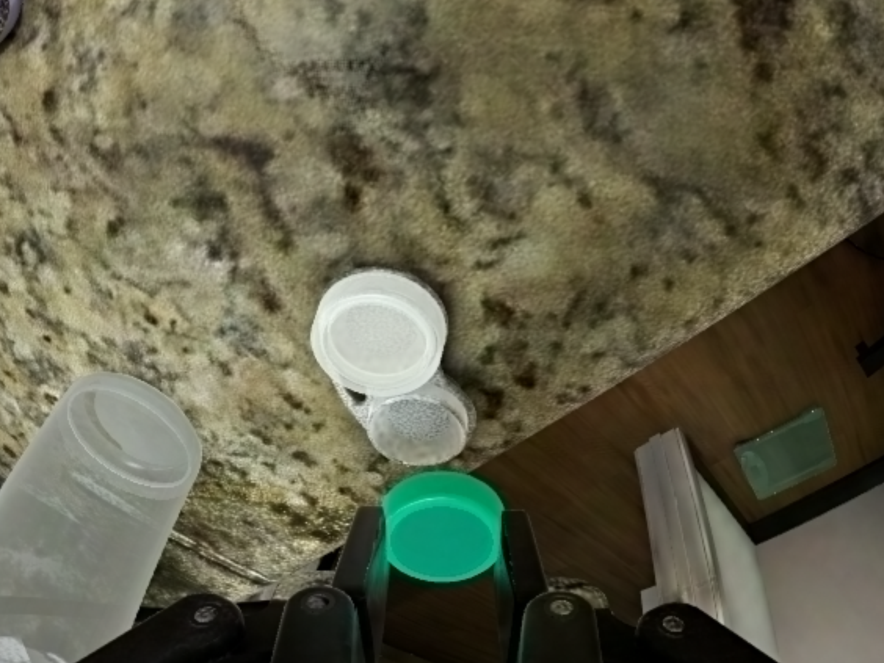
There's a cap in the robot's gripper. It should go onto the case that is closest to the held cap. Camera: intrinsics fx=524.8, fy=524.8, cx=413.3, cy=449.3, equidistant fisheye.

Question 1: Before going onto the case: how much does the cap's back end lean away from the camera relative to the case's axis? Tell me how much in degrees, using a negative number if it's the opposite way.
-12.4

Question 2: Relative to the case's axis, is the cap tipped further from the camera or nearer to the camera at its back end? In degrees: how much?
nearer, 12.4°

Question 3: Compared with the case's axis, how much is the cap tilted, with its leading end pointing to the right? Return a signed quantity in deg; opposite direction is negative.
-2.6

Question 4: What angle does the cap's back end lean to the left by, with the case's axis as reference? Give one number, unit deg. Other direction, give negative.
-2.6

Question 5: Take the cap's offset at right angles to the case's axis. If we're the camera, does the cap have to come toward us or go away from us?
toward us

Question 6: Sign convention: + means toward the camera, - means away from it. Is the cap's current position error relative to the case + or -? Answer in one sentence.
The error is -.
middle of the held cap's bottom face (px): (442, 519)
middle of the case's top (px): (416, 434)
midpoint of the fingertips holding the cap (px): (441, 540)
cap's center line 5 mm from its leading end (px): (441, 533)
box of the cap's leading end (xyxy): [380, 470, 504, 560]
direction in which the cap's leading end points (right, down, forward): [0.06, -0.59, 0.80]
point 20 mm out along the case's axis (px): (406, 493)
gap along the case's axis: 23.5 mm
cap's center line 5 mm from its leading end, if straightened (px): (440, 536)
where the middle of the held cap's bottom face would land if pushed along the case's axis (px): (449, 448)
